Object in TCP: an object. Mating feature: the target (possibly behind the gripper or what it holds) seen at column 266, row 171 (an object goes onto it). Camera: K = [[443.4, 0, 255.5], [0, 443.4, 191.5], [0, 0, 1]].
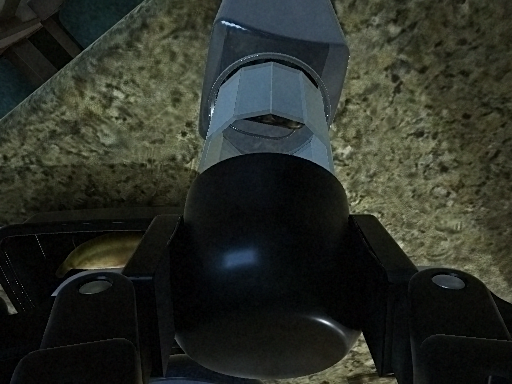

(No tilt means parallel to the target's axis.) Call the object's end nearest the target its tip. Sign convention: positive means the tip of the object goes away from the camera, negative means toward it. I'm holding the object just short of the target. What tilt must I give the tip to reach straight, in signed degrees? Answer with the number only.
12
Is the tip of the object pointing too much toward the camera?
Yes
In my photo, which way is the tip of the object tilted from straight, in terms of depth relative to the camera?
Toward the camera
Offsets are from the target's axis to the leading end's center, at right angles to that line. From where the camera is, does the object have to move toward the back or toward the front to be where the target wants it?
front
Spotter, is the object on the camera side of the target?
No
